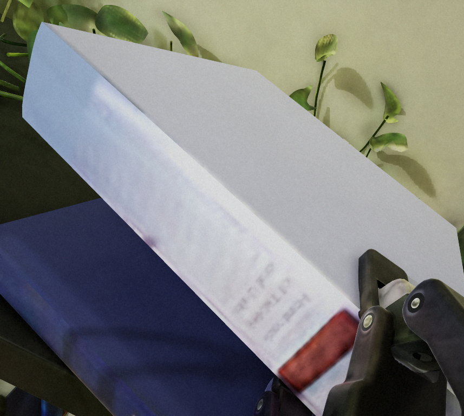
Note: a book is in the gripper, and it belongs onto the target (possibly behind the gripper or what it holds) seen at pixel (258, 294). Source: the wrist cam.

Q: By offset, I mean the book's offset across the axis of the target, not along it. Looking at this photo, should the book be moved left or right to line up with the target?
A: It should be moved right.

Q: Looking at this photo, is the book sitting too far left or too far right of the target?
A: It's sitting too far left.

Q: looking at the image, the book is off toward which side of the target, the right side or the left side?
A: the left side

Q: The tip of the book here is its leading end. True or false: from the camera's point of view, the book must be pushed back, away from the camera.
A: False

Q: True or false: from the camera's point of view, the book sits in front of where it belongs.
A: False

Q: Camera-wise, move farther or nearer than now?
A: Nearer

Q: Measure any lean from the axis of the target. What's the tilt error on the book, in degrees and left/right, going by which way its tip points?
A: 5° left
